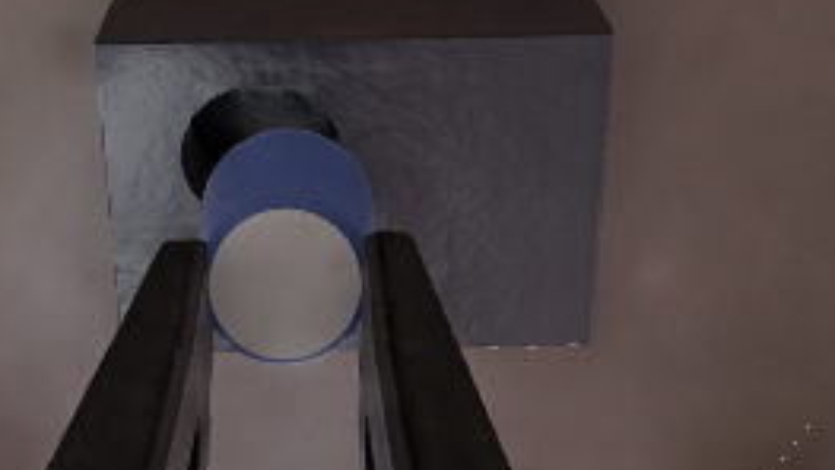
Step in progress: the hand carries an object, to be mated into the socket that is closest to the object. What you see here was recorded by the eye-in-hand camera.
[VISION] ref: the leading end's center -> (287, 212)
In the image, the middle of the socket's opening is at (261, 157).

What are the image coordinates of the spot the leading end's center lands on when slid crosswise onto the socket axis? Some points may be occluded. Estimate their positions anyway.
(254, 227)
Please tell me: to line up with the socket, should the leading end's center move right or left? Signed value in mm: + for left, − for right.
3.7
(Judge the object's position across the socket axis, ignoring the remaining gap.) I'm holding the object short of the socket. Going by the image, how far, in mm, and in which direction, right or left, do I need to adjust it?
3.7 mm, left
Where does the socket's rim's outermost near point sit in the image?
(266, 84)
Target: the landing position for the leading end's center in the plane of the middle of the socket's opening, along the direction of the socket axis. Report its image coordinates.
(290, 143)
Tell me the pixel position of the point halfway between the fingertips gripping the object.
(286, 270)
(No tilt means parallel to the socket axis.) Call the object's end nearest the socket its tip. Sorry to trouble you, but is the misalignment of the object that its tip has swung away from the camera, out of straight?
Yes
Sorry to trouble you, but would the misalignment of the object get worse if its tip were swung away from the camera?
Yes
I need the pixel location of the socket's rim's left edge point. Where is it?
(180, 152)
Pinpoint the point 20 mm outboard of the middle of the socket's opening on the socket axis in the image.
(250, 270)
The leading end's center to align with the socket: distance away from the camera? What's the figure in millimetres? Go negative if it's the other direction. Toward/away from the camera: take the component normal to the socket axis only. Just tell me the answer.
2.3
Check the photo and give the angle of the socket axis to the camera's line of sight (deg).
35°
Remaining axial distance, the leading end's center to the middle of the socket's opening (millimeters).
13.3 mm
